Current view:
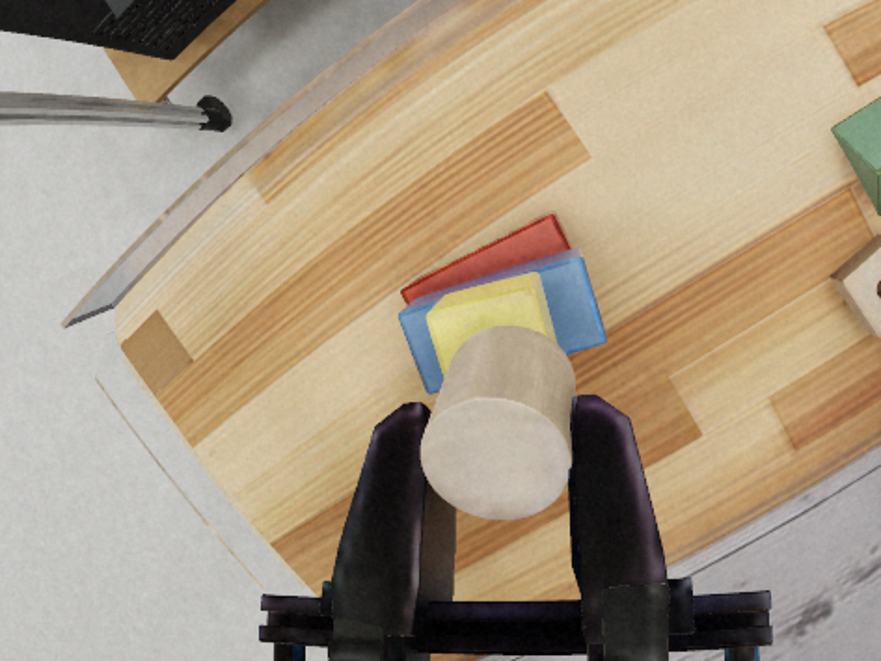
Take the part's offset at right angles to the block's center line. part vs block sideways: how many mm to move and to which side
6.5 mm, left
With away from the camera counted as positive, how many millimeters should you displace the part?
3.1 mm
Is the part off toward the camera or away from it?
toward
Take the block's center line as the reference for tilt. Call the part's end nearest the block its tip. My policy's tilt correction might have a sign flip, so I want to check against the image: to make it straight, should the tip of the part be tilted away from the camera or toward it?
The tip should be tilted away from the camera.
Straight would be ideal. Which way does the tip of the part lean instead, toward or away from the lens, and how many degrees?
Toward the lens, 12.3°
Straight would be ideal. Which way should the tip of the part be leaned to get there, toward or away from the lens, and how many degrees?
Away from the lens, 12.3°
